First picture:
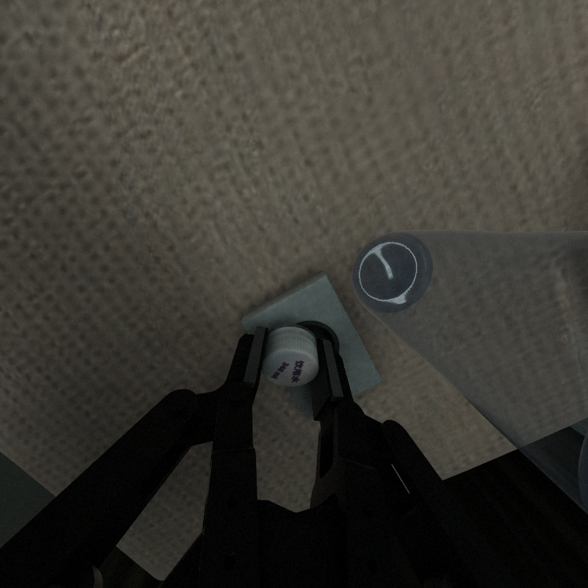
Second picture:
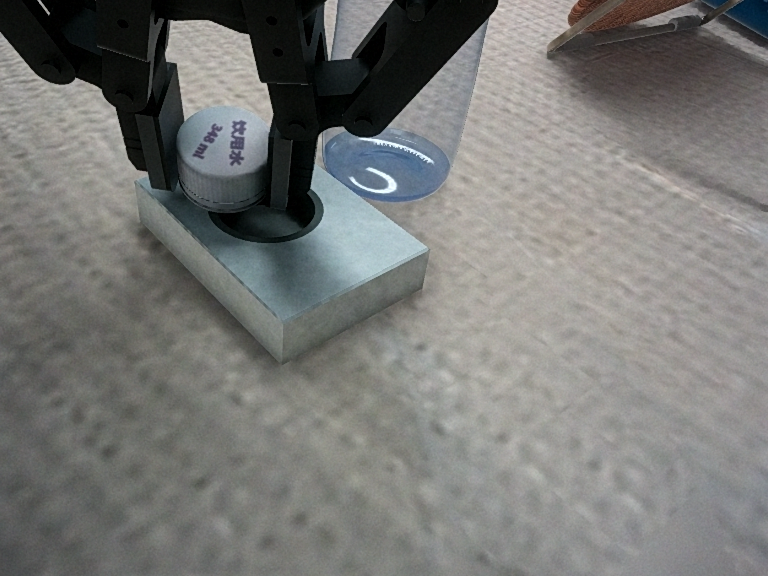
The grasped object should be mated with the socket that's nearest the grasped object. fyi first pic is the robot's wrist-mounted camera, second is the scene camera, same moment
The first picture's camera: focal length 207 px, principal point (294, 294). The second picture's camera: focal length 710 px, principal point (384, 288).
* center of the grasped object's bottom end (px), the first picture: (290, 343)
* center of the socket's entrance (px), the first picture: (309, 348)
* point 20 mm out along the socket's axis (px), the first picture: (313, 367)
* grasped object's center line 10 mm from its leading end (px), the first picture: (289, 356)
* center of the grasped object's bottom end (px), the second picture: (226, 175)
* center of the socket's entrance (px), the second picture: (266, 207)
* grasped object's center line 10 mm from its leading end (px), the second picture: (225, 156)
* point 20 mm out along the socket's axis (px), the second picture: (266, 156)
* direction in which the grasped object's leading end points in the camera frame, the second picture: [-0.15, 0.48, 0.86]
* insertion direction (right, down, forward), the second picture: [-0.12, 0.74, 0.66]
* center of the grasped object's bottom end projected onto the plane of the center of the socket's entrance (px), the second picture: (227, 194)
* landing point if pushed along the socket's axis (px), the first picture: (290, 337)

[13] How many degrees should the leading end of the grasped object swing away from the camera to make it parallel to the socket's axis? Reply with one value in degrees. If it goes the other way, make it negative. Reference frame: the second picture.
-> -19

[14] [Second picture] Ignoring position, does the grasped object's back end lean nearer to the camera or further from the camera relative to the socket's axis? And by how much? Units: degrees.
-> nearer, 19°

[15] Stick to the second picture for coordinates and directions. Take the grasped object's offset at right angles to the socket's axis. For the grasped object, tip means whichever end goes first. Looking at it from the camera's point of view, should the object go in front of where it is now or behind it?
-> front

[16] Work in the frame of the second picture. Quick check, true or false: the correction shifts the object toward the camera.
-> True
